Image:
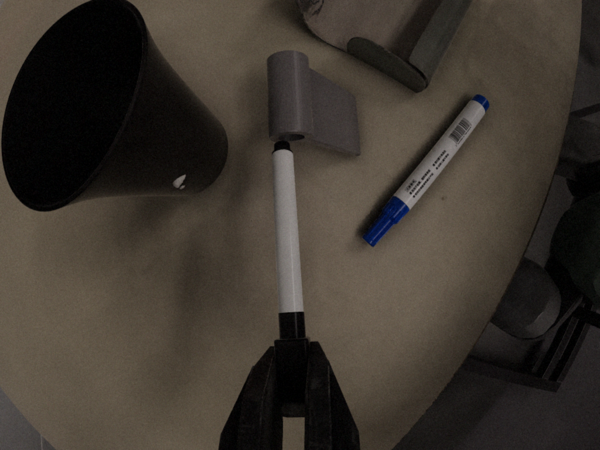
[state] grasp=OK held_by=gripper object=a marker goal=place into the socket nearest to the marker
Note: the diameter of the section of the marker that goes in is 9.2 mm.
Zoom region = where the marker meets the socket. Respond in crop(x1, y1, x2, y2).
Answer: crop(210, 120, 320, 230)
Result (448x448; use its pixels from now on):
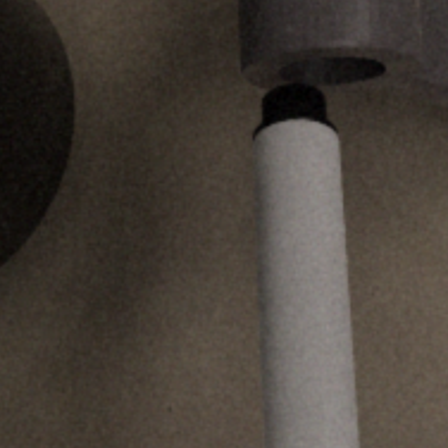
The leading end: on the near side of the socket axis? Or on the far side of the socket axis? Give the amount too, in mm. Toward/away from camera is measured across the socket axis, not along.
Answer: near side, 1.1 mm
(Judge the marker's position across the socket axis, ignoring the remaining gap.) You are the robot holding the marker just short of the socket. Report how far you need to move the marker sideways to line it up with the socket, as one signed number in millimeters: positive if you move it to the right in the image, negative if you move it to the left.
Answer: +4.3 mm
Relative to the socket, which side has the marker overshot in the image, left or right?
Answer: Left
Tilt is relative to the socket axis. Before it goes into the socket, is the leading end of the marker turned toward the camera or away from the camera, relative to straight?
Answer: away
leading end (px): (293,100)
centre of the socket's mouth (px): (332,71)
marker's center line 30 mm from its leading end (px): (306,354)
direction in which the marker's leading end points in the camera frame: [-0.07, -0.95, 0.31]
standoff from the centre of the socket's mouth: 3.4 mm
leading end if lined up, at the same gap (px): (333,100)
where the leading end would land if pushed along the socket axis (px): (292,70)
